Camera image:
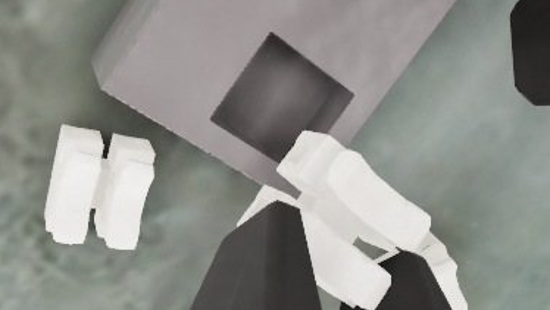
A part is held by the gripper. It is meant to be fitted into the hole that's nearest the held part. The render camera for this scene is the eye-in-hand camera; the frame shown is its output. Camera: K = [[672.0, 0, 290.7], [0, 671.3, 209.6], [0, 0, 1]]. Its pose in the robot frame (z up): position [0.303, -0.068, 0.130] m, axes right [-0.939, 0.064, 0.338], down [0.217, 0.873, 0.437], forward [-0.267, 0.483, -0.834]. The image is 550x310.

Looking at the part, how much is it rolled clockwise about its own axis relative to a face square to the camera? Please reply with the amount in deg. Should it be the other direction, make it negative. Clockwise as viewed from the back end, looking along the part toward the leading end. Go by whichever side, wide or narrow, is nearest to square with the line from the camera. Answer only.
14
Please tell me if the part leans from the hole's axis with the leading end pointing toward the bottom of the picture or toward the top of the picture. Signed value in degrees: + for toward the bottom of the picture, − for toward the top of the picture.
15
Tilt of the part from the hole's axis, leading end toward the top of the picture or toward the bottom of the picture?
Down
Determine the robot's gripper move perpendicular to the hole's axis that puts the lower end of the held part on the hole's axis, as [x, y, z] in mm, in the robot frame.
[-5.1, -7.1, 0.0]
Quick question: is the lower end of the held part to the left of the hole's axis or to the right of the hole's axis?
Left
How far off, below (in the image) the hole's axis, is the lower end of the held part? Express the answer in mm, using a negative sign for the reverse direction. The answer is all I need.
7.4
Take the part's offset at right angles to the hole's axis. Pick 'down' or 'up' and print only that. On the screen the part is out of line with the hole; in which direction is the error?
down
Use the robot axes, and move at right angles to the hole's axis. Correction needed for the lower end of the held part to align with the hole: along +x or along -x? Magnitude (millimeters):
5.1 mm -x
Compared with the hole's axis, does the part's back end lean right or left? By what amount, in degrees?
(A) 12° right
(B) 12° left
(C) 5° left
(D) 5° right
D
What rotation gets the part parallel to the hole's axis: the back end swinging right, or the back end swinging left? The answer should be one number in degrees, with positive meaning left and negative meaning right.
5
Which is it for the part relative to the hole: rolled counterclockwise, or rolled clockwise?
Clockwise
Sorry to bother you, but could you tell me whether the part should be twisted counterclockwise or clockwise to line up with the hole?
Counterclockwise
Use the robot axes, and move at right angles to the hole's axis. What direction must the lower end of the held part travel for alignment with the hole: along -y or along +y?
-y
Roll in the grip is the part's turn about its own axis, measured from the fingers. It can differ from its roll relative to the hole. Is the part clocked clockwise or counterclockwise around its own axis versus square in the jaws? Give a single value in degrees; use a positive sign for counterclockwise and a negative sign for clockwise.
-15
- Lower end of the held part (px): (315, 213)
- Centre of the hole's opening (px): (284, 107)
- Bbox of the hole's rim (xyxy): [208, 30, 355, 175]
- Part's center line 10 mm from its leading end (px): (348, 227)
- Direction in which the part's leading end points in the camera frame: [-0.41, -0.18, 0.89]
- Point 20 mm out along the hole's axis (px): (327, 146)
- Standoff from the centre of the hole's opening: 27.1 mm
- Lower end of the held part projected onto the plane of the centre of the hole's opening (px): (261, 148)
